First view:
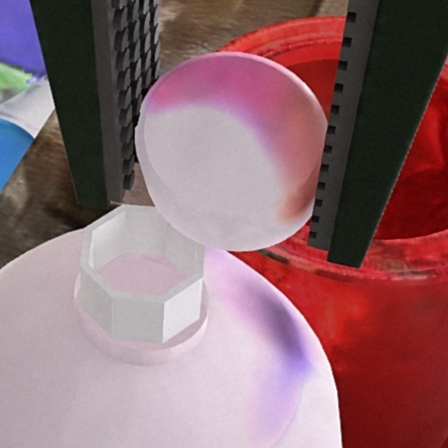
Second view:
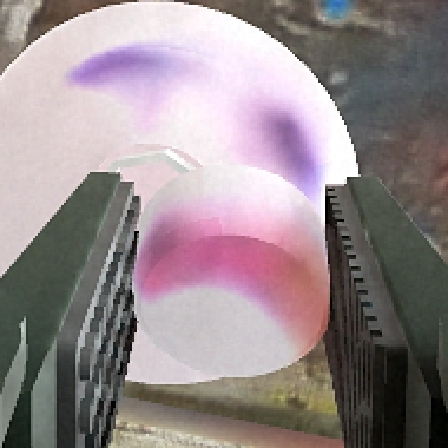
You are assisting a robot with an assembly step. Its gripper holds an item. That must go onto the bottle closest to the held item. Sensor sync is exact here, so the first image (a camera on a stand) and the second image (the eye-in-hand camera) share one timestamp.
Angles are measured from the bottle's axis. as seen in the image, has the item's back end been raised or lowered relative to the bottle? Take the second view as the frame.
it's been lowered.
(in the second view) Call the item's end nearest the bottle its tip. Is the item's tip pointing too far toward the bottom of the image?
No
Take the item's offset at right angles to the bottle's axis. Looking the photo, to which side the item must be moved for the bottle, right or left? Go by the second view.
Left
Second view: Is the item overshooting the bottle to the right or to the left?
right
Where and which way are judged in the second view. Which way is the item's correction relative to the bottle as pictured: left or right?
Left
